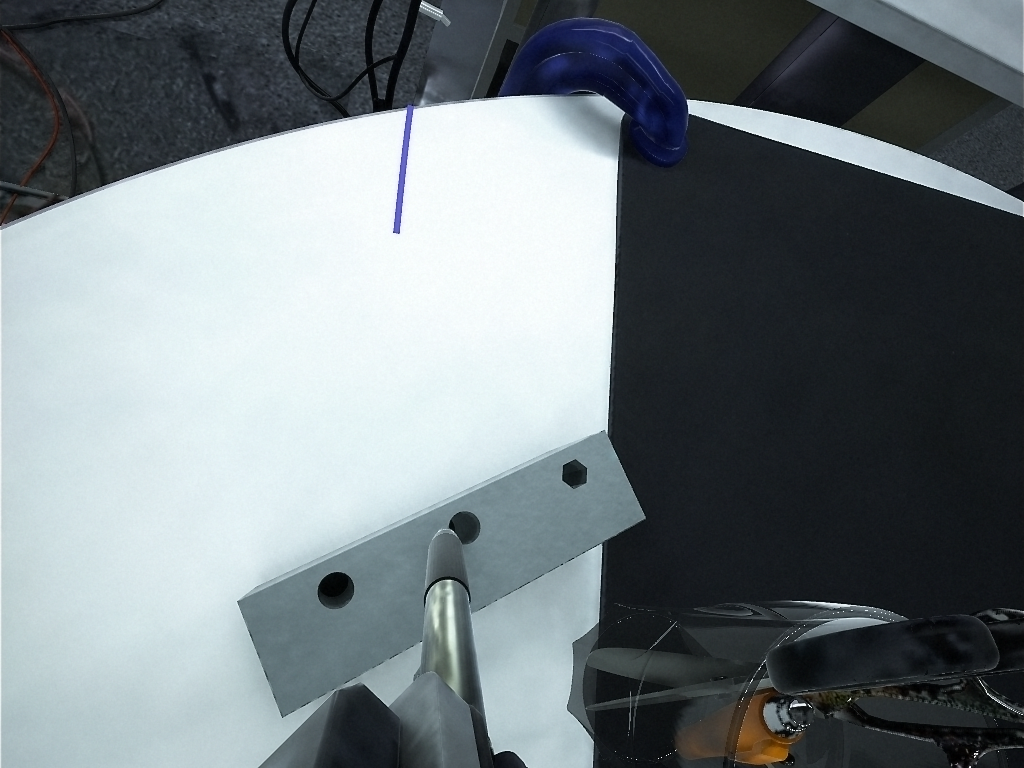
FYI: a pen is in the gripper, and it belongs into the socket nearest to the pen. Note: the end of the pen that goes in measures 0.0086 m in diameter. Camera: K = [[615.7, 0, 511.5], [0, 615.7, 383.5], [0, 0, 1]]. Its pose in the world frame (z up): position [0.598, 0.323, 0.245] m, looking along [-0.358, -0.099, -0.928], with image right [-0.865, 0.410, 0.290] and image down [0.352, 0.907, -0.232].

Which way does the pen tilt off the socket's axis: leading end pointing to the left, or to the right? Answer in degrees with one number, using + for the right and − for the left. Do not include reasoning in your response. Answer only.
10
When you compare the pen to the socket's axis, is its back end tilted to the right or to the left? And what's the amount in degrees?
left, 10 degrees
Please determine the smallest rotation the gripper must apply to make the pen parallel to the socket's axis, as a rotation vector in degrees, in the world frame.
[6, -14, 0]
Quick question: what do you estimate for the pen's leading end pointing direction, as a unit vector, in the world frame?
[-0.24, -0.11, -0.96]
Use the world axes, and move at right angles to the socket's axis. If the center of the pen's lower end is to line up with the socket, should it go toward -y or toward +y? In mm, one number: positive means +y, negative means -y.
2.7
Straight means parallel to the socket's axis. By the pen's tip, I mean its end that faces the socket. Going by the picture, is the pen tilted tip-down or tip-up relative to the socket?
tip-up
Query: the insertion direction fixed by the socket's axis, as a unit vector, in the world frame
[0.00, 0.00, -1.00]
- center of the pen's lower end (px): x=445, y=528
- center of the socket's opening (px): x=464, y=527
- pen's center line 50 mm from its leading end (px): x=446, y=574
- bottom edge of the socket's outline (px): x=464, y=544
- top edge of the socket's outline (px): x=464, y=511
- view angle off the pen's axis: 11 degrees
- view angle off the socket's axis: 13 degrees
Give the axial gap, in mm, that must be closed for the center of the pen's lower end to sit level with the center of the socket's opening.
Unclear when looking along the axis: roughly 2 to 22 mm. A side view would help.
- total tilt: 15 degrees
